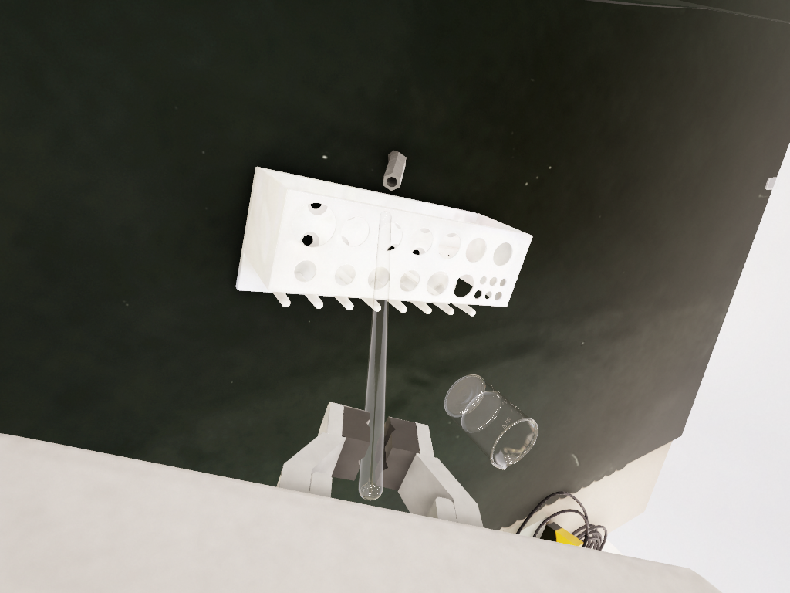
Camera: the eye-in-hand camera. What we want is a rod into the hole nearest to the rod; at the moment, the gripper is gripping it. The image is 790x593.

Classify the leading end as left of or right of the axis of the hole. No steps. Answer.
Right

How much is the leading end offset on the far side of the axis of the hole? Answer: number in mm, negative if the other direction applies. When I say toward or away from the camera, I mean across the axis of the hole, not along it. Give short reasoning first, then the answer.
Leading end at [385, 214], hole at [391, 182]
Gap along the axis ≈ 70.5 mm
Pushed straight in, it lands at [397, 174]
Its miss has a component of 8.5 px toward the camera
Scale that way ≈ 1.2 px/mm
Offset = 8.5 / 1.2 = 7.1 mm
So: -7.1

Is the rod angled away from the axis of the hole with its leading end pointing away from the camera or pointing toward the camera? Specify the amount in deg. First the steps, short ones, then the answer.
Leading end at [385, 214]
50 mm back along its center line: [383, 252]
If it were straight, that would be at [374, 253]
The difference has a component of 3.0 px toward the camera
At about 1.47 px/mm, that's 3.0 / 1.47 = 2.0 mm
Its back end leans asin(2.0 / 50) = 2° that way, so its leading end points away from the camera
So: Away, 2°

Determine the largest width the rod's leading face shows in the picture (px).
10 px

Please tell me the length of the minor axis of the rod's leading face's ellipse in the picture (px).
10 px

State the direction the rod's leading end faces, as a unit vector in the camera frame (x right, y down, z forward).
[0.01, -0.58, 0.81]

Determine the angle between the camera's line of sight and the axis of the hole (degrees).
23°
